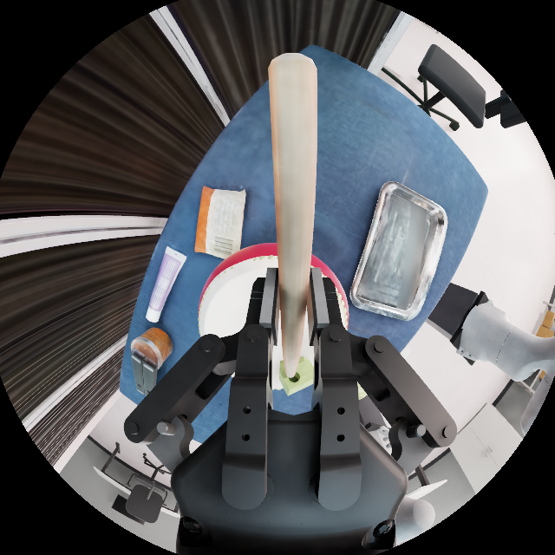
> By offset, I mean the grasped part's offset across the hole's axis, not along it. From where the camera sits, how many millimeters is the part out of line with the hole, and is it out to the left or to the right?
4.6 mm, to the left
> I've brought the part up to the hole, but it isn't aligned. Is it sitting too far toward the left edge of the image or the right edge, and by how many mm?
The left edge, 4.6 mm
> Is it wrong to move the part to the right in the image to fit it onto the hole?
No
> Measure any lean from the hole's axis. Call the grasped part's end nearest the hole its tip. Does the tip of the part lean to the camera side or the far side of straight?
It leans to the camera side, by 2°.
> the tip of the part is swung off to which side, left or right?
right
